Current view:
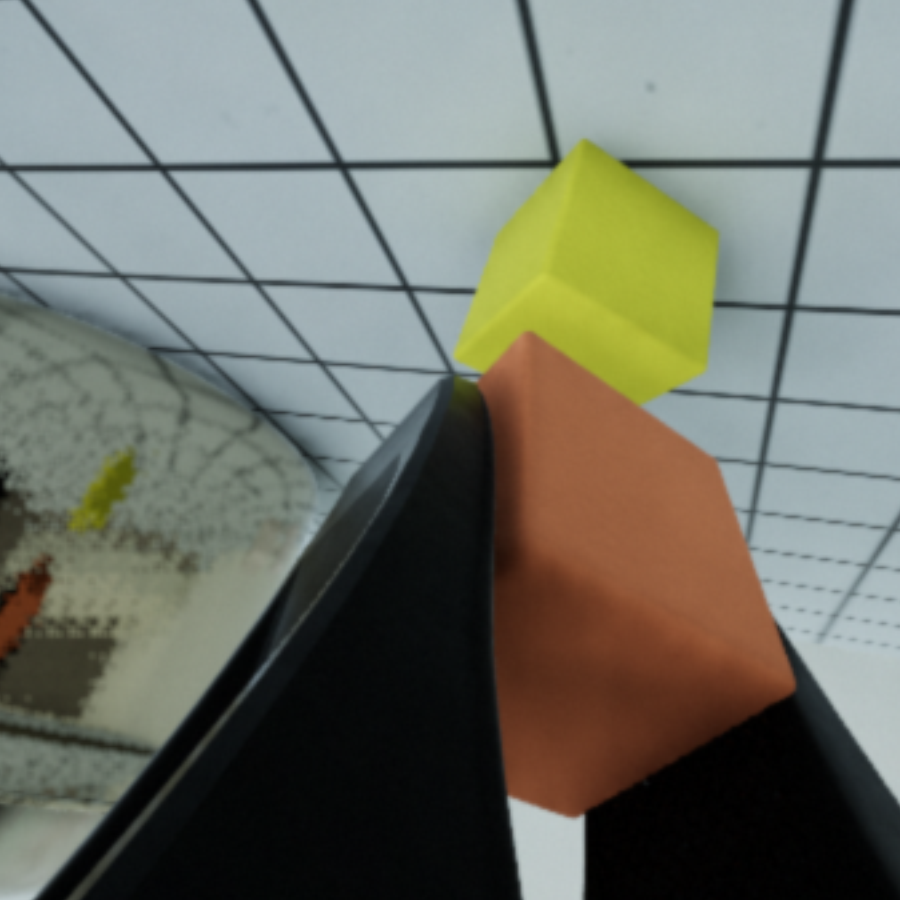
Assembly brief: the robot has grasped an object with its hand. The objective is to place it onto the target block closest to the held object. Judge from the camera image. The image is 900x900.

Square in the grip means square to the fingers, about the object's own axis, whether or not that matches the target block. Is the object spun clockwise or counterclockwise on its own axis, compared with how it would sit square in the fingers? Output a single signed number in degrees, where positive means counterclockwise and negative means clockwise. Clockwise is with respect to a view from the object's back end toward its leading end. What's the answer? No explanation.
0
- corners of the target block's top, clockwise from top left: (448, 360), (541, 274), (710, 373), (593, 432)
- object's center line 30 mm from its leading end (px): (554, 679)
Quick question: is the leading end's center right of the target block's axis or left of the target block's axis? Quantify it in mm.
right, 0.1 mm
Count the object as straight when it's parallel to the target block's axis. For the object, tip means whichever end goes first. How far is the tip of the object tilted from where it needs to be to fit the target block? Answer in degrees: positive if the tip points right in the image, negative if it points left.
-10°
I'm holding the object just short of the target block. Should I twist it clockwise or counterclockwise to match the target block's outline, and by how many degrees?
Counterclockwise, 5 degrees.
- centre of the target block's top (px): (571, 366)
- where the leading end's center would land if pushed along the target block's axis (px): (582, 324)
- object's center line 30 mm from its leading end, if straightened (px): (491, 712)
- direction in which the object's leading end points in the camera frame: [-0.04, -0.53, 0.85]
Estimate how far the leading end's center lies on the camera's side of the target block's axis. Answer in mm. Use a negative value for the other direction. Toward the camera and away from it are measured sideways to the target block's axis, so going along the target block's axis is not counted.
13.1
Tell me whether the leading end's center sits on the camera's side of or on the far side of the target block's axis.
camera's side
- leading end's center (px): (547, 471)
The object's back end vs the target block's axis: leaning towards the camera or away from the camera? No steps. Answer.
towards
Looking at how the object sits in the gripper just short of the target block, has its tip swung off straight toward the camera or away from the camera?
Its tip has swung 25° away from the camera.
